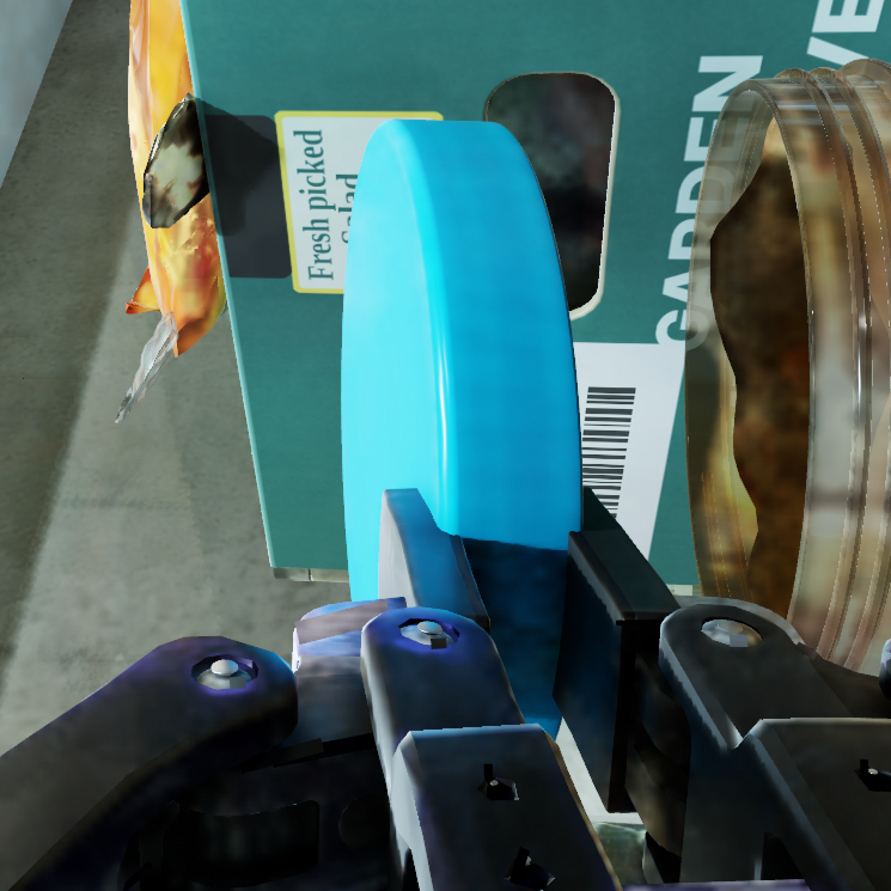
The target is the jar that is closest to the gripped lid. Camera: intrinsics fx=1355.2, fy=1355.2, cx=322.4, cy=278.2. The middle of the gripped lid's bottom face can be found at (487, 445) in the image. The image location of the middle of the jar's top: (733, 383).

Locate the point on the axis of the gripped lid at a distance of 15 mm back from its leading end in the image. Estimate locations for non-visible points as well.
(386, 447)
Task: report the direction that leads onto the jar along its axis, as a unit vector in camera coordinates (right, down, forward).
[0.99, 0.02, -0.11]
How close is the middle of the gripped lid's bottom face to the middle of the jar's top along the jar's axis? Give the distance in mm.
33.5 mm
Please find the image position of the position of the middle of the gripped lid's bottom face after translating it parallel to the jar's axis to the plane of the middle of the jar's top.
(723, 452)
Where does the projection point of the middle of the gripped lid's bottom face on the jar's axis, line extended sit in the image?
(489, 377)
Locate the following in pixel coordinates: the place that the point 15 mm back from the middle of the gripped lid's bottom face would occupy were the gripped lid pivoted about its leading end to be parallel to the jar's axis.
(385, 442)
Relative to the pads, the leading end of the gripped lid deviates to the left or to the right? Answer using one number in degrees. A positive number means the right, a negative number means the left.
+88
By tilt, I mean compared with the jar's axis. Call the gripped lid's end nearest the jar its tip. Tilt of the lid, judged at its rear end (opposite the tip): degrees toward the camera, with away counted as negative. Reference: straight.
12°
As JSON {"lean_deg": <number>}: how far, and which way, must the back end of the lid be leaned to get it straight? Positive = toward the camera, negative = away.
{"lean_deg": -12}
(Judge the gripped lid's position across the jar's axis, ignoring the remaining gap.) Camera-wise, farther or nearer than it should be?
Farther
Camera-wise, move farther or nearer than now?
Nearer
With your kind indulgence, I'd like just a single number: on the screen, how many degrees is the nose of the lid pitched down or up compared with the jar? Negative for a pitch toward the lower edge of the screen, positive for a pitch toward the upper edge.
+3°
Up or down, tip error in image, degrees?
Up 3°
